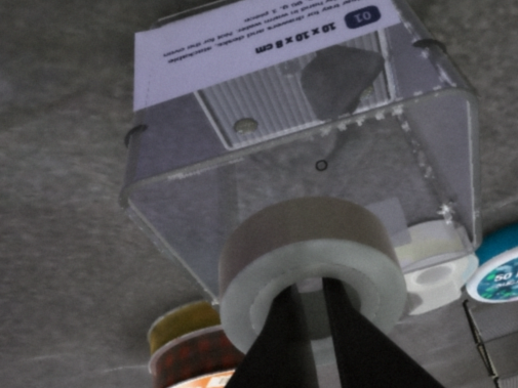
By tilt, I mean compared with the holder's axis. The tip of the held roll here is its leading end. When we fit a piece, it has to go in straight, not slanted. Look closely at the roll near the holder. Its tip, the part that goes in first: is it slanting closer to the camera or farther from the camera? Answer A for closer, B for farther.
B
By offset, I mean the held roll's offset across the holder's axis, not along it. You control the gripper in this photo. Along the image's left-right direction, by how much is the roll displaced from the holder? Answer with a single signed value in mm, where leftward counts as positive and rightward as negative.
+9 mm
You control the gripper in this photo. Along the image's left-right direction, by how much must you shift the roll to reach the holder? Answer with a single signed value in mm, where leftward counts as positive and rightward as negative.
-9 mm
